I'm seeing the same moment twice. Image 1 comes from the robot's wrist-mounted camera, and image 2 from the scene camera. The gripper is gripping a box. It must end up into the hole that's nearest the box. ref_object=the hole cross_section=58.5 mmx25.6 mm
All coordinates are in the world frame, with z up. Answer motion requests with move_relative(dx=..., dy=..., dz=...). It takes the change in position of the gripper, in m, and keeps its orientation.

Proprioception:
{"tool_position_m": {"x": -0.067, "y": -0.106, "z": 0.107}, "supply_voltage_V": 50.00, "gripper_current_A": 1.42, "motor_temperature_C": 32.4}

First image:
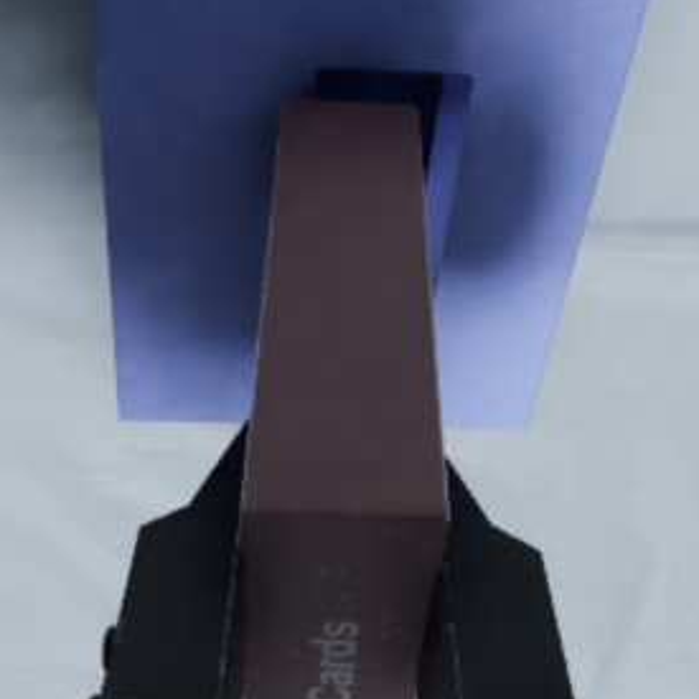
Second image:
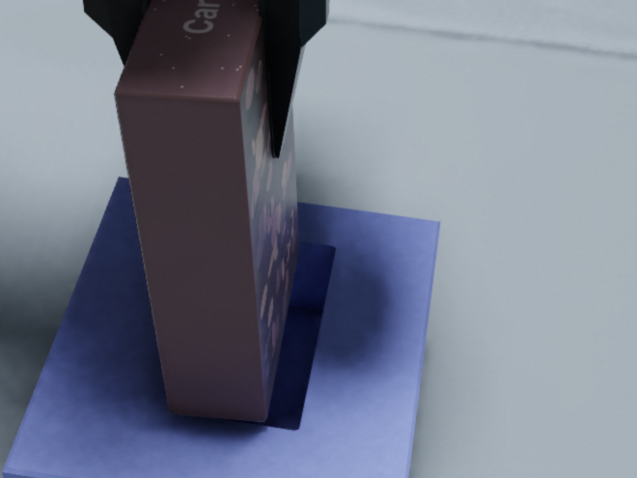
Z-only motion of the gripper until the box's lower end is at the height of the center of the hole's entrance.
move_relative(dx=0.000, dy=0.000, dz=-0.001)
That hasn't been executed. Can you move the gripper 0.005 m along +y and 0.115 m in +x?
move_relative(dx=0.115, dy=0.005, dz=0.000)
